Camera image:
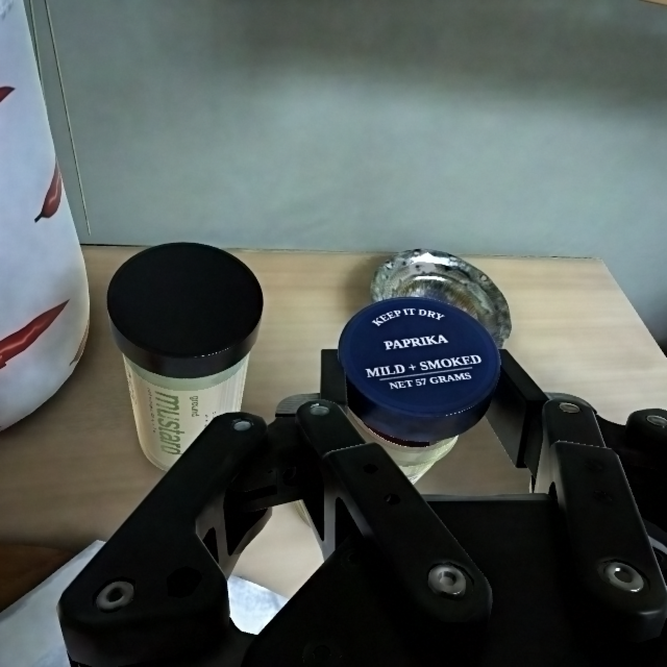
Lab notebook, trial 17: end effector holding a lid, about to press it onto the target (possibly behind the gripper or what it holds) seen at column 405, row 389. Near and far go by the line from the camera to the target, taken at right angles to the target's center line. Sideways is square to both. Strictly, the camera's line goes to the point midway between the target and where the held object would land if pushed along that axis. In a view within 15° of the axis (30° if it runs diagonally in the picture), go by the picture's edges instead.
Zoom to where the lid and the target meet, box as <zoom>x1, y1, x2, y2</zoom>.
<zoom>280, 280, 560, 560</zoom>
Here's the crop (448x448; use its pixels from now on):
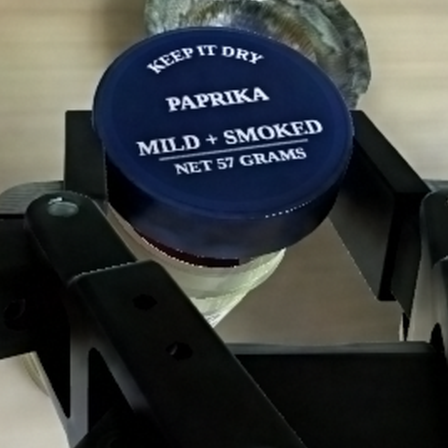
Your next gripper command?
Swing the lid's back end 14° right, pivoting on its leading end. Move the lid 0.9 mm to the near side. Then push it straight on.
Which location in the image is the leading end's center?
(213, 152)
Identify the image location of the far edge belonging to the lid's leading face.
(263, 77)
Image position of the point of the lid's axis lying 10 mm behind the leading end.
(220, 119)
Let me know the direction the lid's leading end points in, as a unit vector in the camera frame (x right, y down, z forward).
[-0.01, 0.69, 0.72]
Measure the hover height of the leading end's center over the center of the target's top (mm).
7.7
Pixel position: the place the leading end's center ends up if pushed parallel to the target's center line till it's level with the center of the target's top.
(201, 170)
